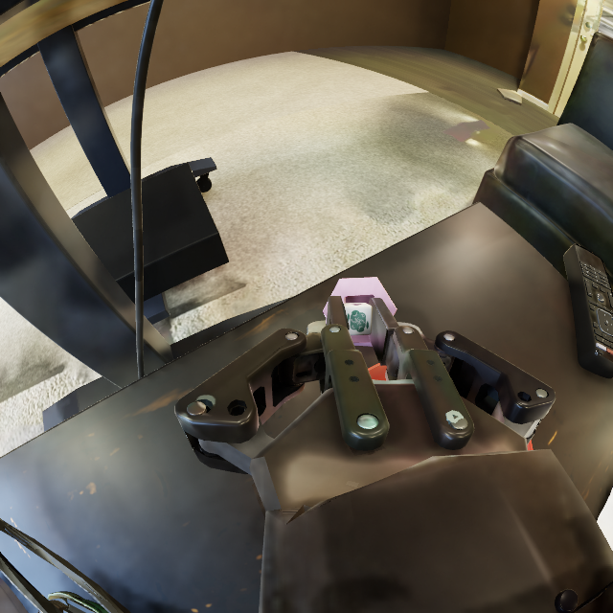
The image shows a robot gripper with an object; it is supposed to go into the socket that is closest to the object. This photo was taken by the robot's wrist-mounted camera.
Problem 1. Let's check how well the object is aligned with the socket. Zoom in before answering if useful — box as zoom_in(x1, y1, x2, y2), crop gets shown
zoom_in(300, 280, 400, 380)
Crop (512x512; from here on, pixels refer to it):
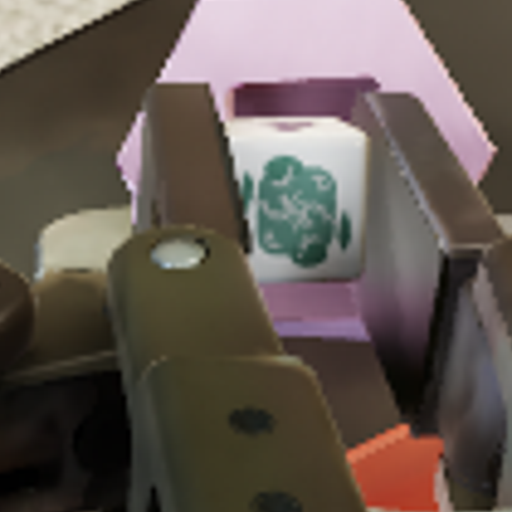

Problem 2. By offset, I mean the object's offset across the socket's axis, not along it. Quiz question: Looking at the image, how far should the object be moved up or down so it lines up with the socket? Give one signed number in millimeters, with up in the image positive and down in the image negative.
+3.3 mm

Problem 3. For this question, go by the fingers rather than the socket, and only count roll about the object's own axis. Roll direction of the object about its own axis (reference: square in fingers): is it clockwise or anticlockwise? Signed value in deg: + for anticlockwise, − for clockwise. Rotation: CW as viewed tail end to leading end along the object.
1.9

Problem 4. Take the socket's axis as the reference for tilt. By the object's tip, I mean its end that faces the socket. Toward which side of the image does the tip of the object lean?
Left
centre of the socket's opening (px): [303, 157]
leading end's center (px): [269, 187]
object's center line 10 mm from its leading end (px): [284, 202]
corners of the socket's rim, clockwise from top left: [223, 80], [378, 75], [383, 233], [229, 238]
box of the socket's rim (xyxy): [223, 75, 383, 238]
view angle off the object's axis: 13.1°
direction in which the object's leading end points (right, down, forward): [-0.01, -0.13, 0.99]
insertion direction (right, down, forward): [0.21, -0.03, 0.98]

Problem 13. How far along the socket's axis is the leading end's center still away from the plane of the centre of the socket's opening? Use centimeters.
Hard to tell when looking along the axis: probably 0.00 to 1.20 cm. A look from the side would help.
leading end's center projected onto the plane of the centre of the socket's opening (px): [272, 184]
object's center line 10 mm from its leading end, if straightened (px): [263, 192]
